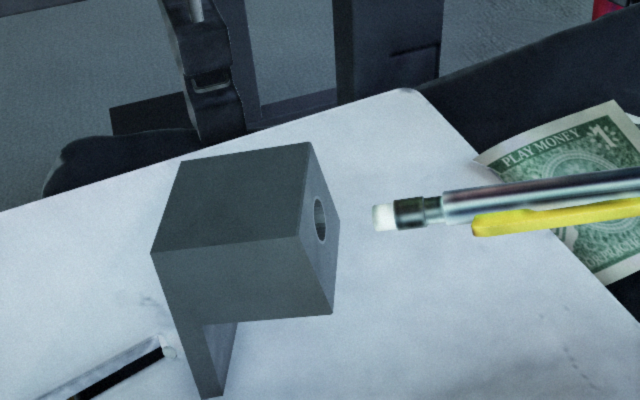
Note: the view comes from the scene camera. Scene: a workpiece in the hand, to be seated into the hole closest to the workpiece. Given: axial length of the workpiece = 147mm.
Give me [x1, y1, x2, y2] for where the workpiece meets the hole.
[250, 100, 480, 330]
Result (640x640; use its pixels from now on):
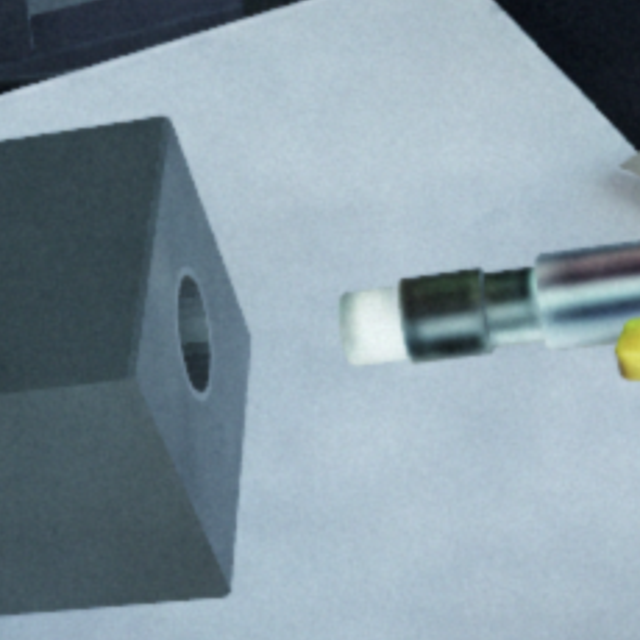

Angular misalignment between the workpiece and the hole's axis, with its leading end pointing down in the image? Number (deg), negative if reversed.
1

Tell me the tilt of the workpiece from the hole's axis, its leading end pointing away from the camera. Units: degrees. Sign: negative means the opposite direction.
0

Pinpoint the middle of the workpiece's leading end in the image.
(344, 329)

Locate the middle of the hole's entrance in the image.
(194, 333)

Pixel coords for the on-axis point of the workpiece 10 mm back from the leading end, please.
(463, 314)

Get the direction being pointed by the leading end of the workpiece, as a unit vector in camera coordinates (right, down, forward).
[-0.96, 0.13, 0.25]

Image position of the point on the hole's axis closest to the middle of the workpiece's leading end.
(339, 316)

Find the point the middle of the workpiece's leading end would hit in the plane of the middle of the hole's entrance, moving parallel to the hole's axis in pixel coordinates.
(200, 347)

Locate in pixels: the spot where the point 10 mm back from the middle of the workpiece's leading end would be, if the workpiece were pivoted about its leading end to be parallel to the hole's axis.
(463, 315)

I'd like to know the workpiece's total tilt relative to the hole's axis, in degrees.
1°
